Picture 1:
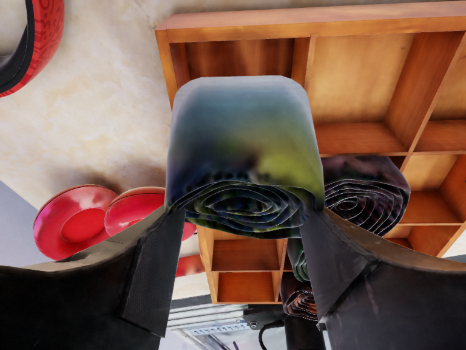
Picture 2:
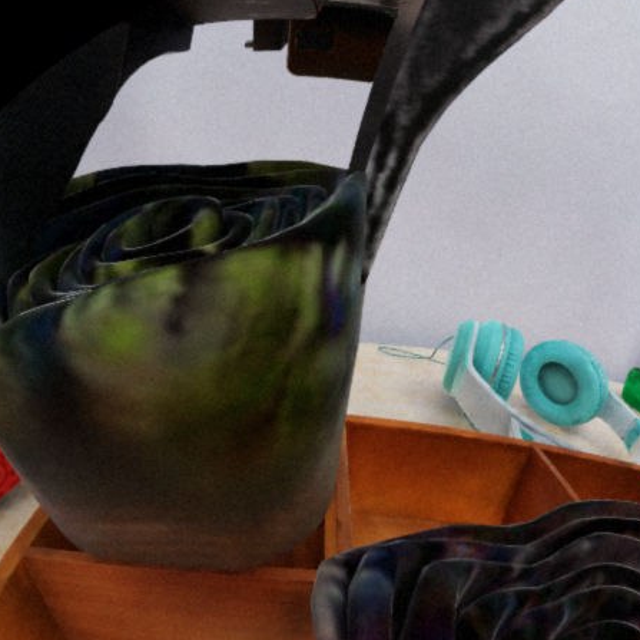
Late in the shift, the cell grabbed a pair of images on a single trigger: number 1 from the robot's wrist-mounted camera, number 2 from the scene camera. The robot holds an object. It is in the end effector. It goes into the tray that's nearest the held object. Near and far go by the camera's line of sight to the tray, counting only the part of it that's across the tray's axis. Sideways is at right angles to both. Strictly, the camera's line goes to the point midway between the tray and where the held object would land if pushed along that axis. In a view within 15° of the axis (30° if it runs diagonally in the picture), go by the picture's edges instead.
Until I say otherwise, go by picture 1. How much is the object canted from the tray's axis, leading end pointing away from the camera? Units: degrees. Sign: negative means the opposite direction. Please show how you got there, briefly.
If it were straight, the object would be seen about 30° from end-on
It's seen about 50° from end-on
Its tail end leans 50 - 30 = 20° away from the camera, so its leading end points towards the camera
Answer: -20
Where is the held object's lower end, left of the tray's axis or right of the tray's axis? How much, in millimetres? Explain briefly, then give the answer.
Leading end at [240, 125], tray at [240, 106]
Gap along the axis ≈ 14.2 mm
Pushed straight in, it lands at [240, 114]
Its miss has a component of 0.5 px left
Scale that way ≈ 1.48 px/mm
Offset = 0.5 / 1.48 = 0.3 mm
Answer: Left, 0.3 mm
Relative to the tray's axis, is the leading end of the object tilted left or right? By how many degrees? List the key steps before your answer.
Leading end at [240, 125]
50 mm back along its center line: [240, 196]
If it were straight, that would be at [240, 176]
The difference has a component of 0.7 px left
At about 1.91 px/mm, that's 0.7 / 1.91 = 0.4 mm
Its tail end leans asin(0.4 / 50) = 0° that way
Answer: 0 deg
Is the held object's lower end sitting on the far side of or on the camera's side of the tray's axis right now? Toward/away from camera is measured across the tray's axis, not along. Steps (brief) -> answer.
Picture 1: leading end at [240, 125], tray at [240, 106]
Picture 2: leading end at [194, 431], tray at [205, 465]
Let g be the gap along the axis, d the offset away from picture 1's camera, and s the offset to the right in picture 1
s ≈ -0.3 mm
In picture 1 it looks 11.5 mm out along the axis: 0.43 g + 0.9 d = 11.5
In picture 2 it looks 9.6 mm out along the axis: 0.87 g - 0.47 d - 0.16 s = 9.6
Solving: g = 14.2 mm, d = 6.0 mm
Answer: Far side
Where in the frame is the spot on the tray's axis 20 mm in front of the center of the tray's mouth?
[240, 121]
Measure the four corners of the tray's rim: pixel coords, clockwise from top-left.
[168, 42], [311, 36], [295, 154], [190, 157]
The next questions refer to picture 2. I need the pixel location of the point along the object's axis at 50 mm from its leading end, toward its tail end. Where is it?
[165, 255]
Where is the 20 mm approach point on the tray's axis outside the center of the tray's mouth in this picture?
[201, 402]
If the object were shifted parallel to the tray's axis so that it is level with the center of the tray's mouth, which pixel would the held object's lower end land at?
[198, 475]
